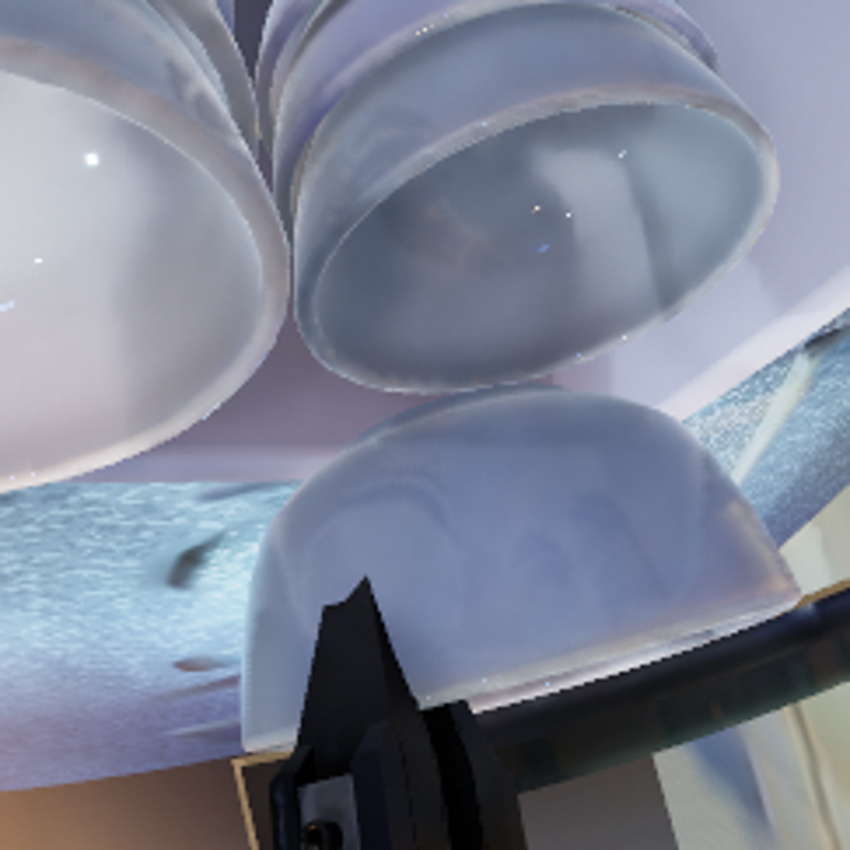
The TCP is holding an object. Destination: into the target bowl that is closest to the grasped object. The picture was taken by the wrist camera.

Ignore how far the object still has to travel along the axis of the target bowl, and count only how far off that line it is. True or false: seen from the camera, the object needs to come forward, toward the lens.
True
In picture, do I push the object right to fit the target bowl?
Yes
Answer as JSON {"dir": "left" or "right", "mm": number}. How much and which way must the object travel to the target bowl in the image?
{"dir": "right", "mm": 30.4}
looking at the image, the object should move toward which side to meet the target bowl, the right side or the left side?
the right side
